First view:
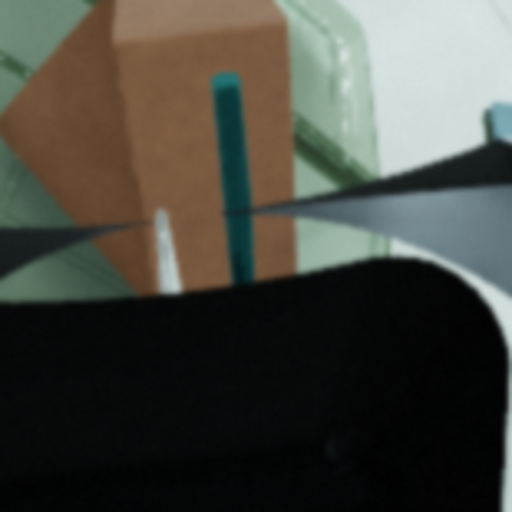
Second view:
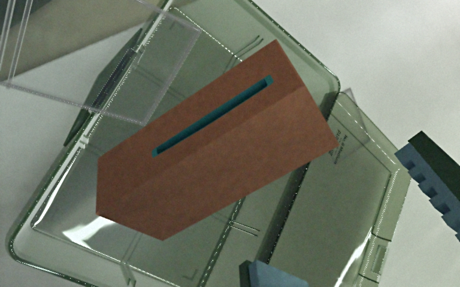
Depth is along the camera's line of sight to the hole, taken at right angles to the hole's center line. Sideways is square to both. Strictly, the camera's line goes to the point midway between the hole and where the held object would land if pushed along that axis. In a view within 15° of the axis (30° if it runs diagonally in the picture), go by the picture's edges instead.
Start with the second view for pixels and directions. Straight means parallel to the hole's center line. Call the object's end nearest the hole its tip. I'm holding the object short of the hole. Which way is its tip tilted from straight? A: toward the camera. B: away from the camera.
A
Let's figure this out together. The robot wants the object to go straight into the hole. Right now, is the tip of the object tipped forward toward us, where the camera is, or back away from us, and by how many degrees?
Forward toward us, 9.0 degrees.
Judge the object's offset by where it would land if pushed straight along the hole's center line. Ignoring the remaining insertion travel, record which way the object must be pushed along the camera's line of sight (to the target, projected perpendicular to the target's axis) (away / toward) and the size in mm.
Toward, 15.5 mm
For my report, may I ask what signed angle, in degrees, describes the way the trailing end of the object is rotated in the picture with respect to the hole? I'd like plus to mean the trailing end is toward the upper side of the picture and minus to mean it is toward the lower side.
-22.7°
